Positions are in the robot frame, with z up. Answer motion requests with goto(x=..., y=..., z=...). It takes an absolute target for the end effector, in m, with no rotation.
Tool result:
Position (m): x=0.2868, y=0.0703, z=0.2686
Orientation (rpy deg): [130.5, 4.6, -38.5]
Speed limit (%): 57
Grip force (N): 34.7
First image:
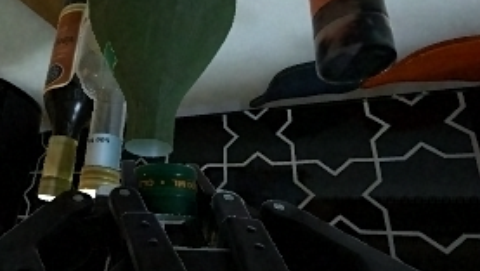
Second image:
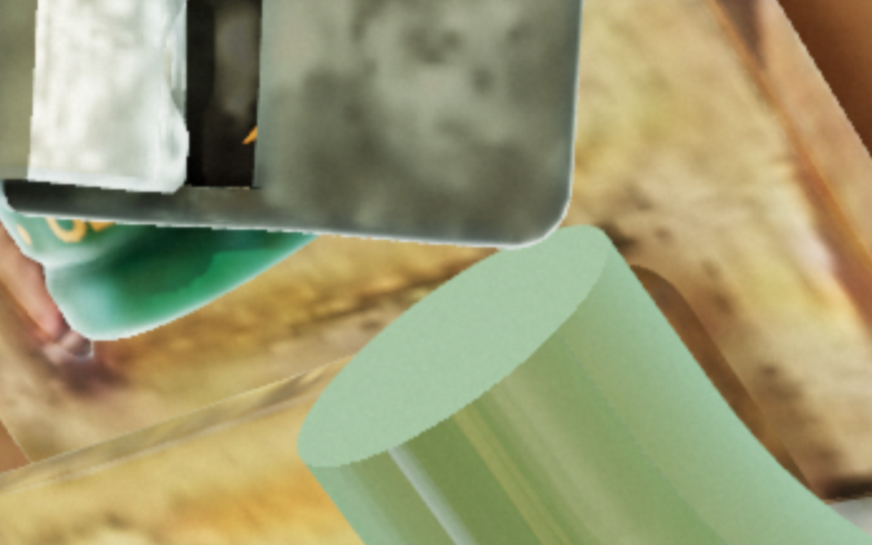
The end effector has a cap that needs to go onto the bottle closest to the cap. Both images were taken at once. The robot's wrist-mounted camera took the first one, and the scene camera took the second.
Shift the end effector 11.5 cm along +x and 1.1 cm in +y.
goto(x=0.4018, y=0.0813, z=0.2686)

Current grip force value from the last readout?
34.7 N
